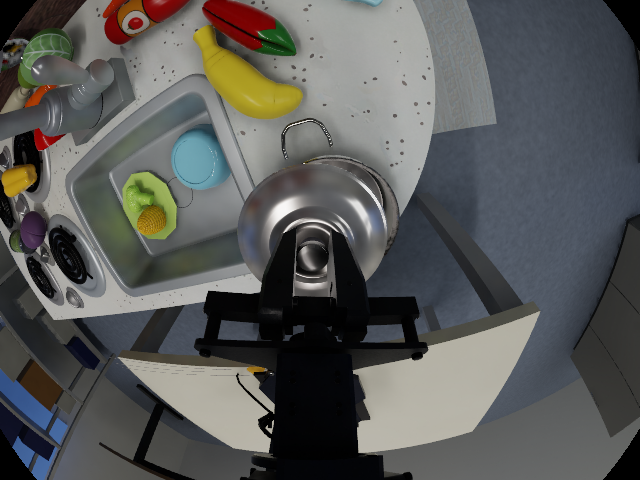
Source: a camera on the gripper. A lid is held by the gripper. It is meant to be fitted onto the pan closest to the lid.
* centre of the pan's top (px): (332, 224)
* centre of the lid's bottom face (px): (312, 239)
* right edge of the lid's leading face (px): (386, 244)
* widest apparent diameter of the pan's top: 135 px
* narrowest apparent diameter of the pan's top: 121 px
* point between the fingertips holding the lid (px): (312, 243)
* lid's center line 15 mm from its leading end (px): (312, 250)
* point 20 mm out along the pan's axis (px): (332, 238)
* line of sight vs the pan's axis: 26°
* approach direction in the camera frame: [0.05, -0.49, 0.87]
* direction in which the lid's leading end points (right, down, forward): [-0.02, -0.43, 0.90]
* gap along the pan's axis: 23.0 mm
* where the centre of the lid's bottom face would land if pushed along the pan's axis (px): (315, 224)

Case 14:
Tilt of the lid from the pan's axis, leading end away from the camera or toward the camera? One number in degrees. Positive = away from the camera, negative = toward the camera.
4

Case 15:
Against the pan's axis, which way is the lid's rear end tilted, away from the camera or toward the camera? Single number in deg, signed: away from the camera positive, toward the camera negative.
-4
